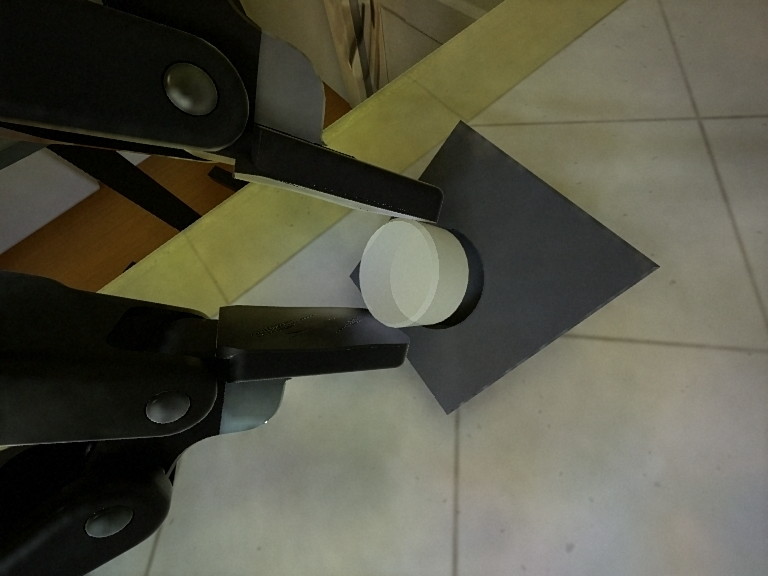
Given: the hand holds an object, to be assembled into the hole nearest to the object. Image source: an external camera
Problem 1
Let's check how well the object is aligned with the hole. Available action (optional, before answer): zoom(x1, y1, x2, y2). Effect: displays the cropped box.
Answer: zoom(330, 150, 560, 380)
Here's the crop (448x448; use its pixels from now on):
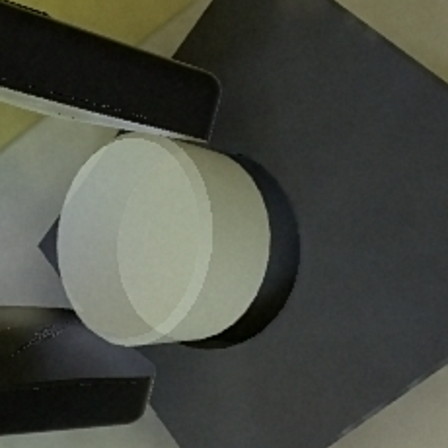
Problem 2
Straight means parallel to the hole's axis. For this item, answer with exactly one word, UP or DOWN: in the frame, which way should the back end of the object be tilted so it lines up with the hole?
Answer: DOWN
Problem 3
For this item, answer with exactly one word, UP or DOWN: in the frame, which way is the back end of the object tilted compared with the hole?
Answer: UP
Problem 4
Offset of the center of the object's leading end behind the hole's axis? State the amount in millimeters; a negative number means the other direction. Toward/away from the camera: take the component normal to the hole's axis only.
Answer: -0.3
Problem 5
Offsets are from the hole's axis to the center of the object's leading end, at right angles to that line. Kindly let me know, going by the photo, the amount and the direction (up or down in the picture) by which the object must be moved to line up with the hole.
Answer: Down, 0.7 mm
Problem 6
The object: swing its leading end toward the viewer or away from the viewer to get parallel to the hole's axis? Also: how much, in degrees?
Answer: Away, 9°
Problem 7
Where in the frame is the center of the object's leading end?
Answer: [183, 244]
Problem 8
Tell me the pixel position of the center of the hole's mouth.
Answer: [199, 249]
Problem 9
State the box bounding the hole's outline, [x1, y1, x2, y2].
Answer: [118, 148, 300, 349]
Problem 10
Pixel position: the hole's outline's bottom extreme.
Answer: [199, 349]
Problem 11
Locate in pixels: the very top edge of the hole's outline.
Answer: [198, 148]
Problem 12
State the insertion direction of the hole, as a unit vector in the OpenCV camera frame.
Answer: [0.62, -0.04, 0.78]
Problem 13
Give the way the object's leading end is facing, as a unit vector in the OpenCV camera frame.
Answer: [0.73, 0.03, 0.69]
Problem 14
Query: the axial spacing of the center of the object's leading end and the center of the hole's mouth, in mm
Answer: 5.0 mm
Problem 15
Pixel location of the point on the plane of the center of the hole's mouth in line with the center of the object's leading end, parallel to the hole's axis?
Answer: [200, 244]
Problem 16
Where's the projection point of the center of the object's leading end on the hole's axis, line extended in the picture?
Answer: [182, 249]
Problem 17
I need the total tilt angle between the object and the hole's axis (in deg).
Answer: 9°
